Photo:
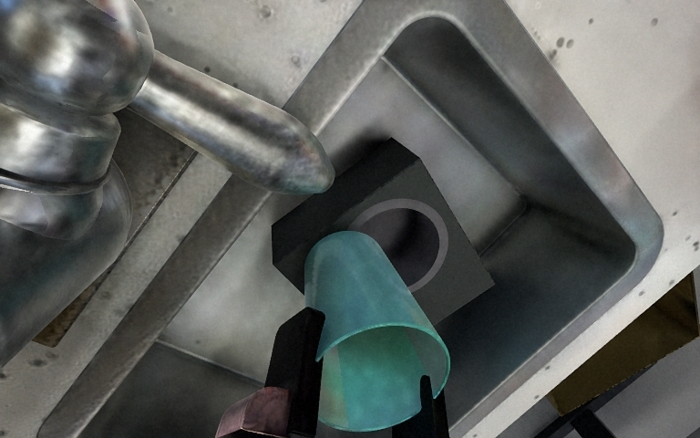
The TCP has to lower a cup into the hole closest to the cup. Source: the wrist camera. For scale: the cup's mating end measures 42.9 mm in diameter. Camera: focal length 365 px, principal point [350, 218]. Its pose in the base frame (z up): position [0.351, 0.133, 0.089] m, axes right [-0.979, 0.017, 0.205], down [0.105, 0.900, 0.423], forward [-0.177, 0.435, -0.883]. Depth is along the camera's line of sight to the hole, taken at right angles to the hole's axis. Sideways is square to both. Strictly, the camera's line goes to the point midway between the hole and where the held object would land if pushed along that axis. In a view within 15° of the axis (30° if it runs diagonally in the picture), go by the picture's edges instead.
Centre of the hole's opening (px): [395, 252]
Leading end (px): [344, 265]
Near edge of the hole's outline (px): [378, 213]
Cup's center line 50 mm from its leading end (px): [370, 343]
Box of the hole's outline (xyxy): [348, 208, 439, 291]
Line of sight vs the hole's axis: 36 degrees
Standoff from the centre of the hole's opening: 0.5 mm
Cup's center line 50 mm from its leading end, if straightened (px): [372, 341]
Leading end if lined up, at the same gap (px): [395, 252]
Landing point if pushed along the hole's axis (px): [344, 265]

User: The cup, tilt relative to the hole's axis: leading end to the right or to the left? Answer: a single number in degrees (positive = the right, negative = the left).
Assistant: +1

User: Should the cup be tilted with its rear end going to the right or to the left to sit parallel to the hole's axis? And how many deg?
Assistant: Right, 1 degree

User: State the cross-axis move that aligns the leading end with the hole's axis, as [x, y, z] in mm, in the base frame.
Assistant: [-24.9, -3.7, 0.0]

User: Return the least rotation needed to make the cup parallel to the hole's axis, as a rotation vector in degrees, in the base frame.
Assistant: [1, -1, 0]

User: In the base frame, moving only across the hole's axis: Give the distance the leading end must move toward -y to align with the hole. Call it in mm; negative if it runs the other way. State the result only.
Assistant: +3.7

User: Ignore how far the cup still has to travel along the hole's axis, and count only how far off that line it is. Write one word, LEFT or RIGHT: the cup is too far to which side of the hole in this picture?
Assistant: LEFT

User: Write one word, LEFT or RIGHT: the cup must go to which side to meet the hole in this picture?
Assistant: RIGHT

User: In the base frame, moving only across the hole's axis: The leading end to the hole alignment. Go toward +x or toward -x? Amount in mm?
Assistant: -x, 24.9 mm

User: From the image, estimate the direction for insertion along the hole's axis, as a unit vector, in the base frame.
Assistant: [0.00, 0.00, -1.00]
